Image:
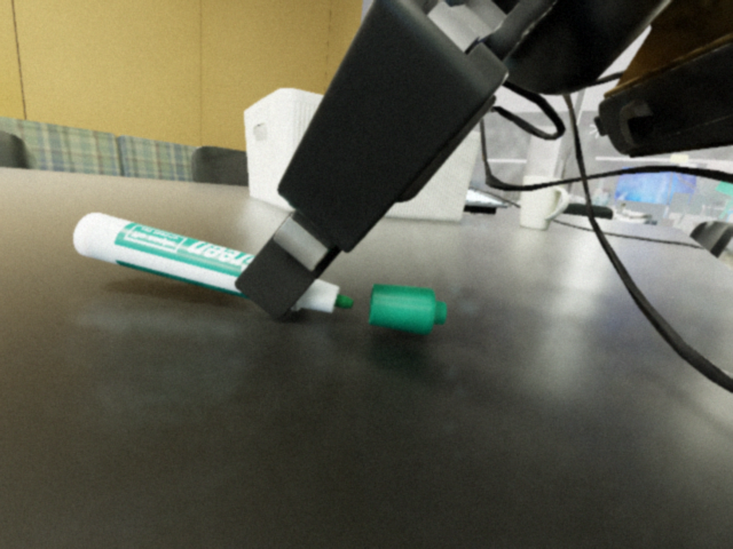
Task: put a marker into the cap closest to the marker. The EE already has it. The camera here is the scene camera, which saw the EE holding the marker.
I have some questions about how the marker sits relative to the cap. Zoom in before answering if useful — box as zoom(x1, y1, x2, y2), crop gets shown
zoom(260, 240, 380, 360)
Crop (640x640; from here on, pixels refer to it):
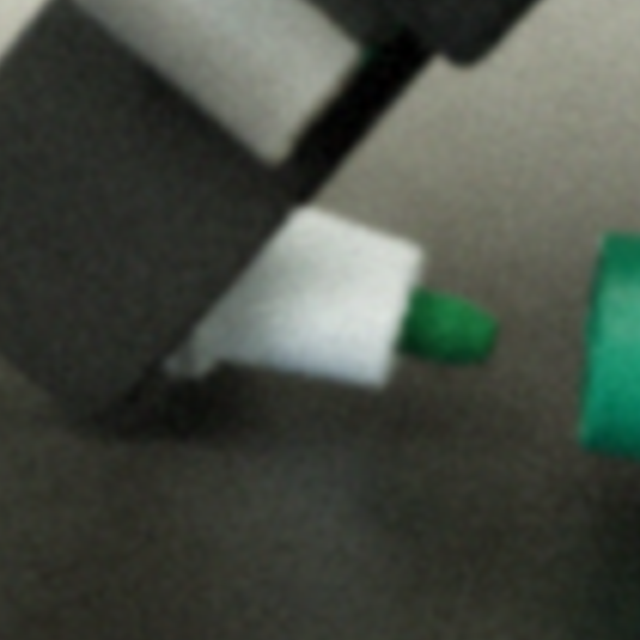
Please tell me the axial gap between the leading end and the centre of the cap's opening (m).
0.0070
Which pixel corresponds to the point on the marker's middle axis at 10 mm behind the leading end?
(367, 308)
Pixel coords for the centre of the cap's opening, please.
(591, 338)
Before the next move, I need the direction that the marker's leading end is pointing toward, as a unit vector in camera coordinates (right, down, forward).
[0.97, 0.26, -0.02]
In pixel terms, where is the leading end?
(494, 342)
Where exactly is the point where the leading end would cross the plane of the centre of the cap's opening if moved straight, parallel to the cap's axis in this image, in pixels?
(585, 352)
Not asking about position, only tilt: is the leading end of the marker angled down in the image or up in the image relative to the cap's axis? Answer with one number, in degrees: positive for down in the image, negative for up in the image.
9
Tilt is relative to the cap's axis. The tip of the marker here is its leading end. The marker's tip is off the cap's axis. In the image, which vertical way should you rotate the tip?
Up
